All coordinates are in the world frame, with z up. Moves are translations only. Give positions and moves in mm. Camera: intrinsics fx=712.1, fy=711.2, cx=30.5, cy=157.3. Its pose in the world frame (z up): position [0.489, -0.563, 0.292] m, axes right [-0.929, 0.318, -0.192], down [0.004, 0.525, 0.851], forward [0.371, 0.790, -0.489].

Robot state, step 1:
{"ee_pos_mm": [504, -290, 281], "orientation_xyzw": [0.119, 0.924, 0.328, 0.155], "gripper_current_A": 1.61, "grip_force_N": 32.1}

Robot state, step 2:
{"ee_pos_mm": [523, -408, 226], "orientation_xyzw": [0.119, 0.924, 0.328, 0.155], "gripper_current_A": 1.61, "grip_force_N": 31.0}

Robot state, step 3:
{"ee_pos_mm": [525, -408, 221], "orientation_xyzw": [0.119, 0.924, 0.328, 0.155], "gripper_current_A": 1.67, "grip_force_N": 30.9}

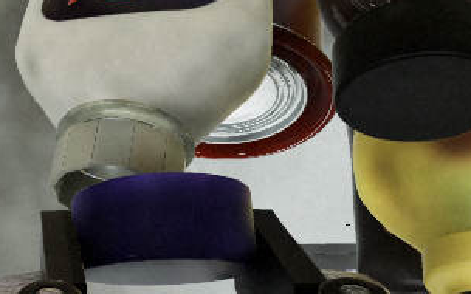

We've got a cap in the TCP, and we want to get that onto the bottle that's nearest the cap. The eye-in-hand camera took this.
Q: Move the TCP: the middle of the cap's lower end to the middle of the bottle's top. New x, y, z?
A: [542, -385, 209]

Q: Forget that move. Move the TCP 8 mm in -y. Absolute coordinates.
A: [525, -416, 221]

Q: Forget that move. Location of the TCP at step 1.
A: [504, -290, 281]
